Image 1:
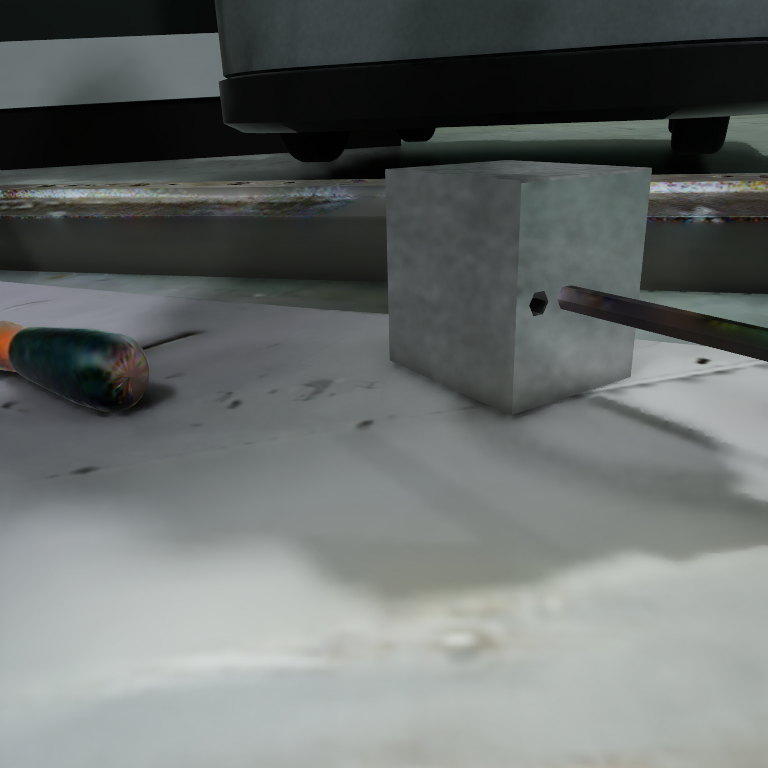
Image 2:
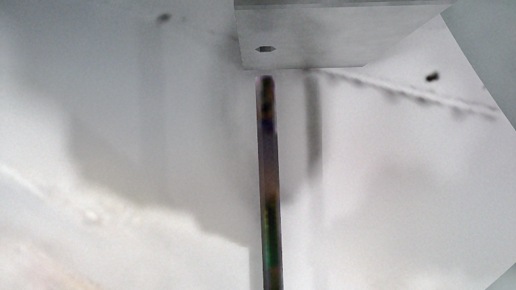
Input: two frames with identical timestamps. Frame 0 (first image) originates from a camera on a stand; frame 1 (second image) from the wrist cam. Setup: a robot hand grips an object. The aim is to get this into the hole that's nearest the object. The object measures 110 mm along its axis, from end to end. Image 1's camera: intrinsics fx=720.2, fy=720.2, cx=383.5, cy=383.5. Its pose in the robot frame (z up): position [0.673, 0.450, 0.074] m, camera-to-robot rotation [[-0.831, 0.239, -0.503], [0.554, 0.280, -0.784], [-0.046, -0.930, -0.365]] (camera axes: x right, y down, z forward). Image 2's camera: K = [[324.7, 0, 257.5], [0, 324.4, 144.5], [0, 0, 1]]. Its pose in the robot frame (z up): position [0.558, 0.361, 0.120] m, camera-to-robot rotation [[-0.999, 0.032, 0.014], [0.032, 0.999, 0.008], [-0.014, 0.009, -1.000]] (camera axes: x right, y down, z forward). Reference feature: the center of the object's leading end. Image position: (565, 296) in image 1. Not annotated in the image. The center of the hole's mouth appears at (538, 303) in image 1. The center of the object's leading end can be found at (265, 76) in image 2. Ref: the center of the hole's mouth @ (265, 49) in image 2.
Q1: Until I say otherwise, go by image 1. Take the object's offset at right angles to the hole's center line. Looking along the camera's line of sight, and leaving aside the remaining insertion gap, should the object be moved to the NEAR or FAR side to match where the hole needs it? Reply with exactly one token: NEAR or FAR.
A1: FAR

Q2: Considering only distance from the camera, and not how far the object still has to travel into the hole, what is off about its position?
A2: It is too close to the camera

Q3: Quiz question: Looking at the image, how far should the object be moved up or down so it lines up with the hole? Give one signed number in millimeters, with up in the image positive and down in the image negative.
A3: -2.9 mm

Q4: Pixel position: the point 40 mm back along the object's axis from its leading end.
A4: (739, 338)

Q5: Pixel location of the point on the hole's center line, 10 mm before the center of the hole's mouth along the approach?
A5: (572, 312)

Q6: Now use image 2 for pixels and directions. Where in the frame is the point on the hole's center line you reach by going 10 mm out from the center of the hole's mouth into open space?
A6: (266, 85)

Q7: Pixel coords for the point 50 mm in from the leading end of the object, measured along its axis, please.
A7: (272, 262)

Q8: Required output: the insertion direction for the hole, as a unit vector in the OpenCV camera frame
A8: [-0.03, -1.00, -0.01]

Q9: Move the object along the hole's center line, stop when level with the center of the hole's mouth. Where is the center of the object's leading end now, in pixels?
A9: (264, 45)

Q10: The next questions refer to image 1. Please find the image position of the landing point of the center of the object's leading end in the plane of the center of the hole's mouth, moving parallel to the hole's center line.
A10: (537, 290)
